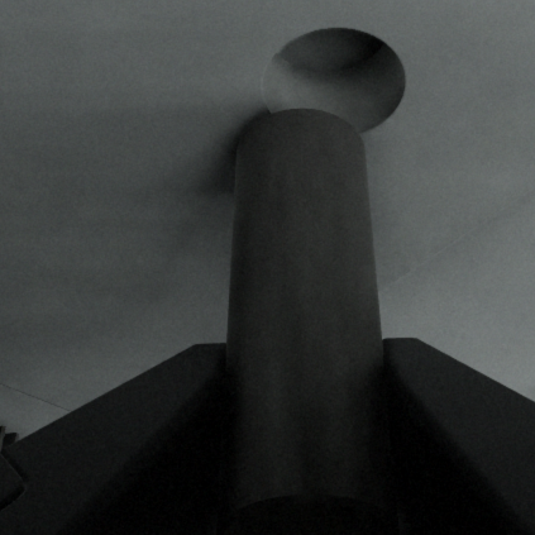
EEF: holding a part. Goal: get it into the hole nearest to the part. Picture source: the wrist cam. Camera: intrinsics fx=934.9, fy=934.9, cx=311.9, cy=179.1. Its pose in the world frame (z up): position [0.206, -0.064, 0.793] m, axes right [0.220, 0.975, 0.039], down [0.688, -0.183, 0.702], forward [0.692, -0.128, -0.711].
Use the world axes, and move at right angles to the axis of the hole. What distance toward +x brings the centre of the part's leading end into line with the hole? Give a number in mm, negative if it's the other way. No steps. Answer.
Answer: -8.2
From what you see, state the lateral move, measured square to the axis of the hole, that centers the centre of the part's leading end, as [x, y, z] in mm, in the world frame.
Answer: [-8.2, 6.0, 0.0]
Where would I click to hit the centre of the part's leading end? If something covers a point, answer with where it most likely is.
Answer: (301, 154)
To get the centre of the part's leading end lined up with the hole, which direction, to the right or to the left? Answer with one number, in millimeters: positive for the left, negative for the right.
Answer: -4.5
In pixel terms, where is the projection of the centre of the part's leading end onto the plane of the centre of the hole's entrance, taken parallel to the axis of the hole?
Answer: (300, 145)
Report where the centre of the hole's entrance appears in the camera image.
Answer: (333, 87)
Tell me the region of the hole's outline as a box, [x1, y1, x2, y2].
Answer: [263, 29, 403, 139]
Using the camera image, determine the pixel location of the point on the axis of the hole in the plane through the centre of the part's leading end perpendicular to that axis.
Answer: (334, 95)
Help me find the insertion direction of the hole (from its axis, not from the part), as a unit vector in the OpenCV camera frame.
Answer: [-0.04, -0.70, 0.71]
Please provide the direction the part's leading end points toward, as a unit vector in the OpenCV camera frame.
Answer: [-0.02, -0.71, 0.71]
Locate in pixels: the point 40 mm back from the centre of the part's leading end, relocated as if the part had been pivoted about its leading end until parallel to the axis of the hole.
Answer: (313, 444)
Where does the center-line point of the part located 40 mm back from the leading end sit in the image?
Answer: (306, 446)
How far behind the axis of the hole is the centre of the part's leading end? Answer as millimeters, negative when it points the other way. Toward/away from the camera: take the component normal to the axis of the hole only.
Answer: +9.1
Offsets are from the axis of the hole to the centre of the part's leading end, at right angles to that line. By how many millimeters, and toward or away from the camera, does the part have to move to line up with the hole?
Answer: 9.1 mm toward the camera.
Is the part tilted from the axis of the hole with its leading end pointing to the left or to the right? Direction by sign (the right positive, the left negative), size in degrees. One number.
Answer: +1
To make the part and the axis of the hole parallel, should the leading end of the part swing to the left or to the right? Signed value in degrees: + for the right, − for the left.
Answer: -1
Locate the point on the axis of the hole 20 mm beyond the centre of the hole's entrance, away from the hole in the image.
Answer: (344, 209)
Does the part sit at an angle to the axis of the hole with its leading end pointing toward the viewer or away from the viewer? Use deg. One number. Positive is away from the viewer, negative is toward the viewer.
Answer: 0
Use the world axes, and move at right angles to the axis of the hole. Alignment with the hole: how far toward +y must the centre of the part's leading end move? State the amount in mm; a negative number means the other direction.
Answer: +6.0
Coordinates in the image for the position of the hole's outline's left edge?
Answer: (262, 92)
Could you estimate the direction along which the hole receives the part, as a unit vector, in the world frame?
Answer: [0.00, 0.00, -1.00]
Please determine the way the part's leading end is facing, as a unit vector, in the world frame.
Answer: [0.00, 0.02, -1.00]
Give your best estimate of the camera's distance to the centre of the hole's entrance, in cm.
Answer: 11.2 cm
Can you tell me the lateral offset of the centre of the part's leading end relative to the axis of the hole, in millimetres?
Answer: 10.1 mm
